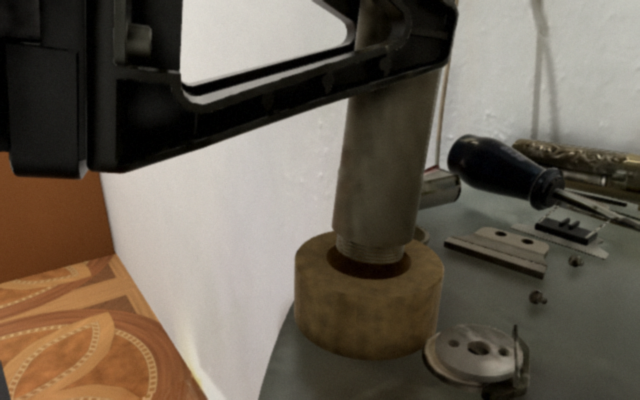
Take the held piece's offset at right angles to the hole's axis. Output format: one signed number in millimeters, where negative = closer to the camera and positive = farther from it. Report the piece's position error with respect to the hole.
1.9
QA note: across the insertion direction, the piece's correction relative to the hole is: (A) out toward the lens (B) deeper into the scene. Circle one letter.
A
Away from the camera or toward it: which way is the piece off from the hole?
away
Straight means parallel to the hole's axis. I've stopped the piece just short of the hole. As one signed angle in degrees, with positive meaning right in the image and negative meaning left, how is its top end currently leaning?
4°
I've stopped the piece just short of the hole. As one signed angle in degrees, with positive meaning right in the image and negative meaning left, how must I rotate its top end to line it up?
-4°
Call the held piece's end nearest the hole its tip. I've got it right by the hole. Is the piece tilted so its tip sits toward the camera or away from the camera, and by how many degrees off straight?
Tip toward the camera, 5°
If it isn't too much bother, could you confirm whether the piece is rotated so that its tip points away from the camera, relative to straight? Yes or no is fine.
No
